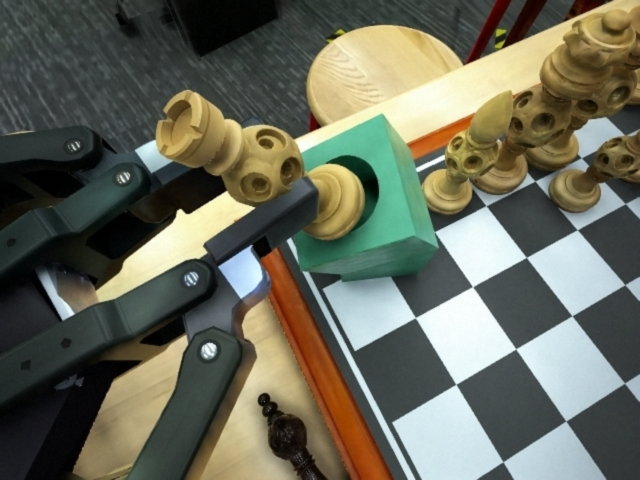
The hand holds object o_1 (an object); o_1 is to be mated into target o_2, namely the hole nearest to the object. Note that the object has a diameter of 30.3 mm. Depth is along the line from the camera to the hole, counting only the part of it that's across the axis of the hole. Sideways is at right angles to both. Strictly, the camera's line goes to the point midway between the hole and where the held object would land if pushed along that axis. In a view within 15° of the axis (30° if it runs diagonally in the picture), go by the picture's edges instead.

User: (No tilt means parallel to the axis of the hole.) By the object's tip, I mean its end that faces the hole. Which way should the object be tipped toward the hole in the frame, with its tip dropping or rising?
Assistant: rising

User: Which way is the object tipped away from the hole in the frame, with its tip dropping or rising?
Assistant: dropping

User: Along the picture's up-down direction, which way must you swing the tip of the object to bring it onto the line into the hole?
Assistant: Upward

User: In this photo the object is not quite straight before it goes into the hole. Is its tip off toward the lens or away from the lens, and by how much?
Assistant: Toward the lens, 4°

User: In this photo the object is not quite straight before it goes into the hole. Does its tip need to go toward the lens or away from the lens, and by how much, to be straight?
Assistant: Away from the lens, 4°

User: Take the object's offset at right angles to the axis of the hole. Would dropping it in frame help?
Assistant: No

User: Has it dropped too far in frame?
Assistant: Yes
